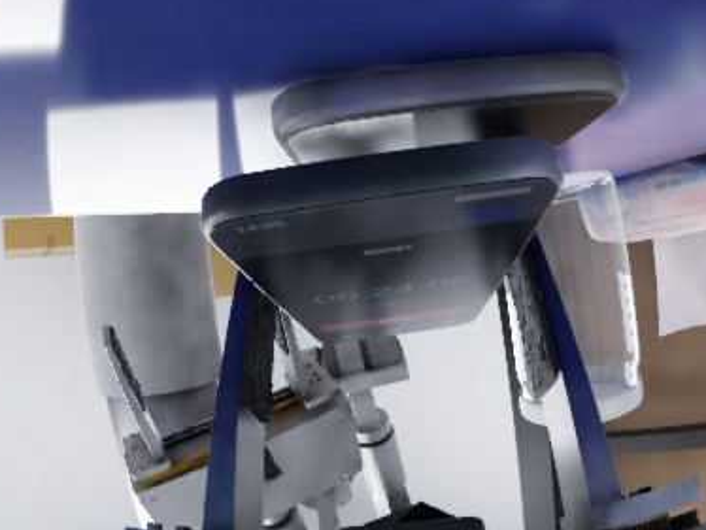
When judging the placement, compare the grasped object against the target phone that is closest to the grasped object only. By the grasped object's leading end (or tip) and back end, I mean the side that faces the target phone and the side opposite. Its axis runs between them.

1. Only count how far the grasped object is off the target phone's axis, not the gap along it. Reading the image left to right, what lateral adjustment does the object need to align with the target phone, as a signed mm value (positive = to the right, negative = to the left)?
+18.5 mm
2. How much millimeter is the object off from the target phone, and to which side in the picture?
18.5 mm to the left
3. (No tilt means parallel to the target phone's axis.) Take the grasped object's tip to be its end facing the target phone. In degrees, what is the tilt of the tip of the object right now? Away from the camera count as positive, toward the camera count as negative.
+18°
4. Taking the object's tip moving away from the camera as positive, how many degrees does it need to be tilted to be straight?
-18°
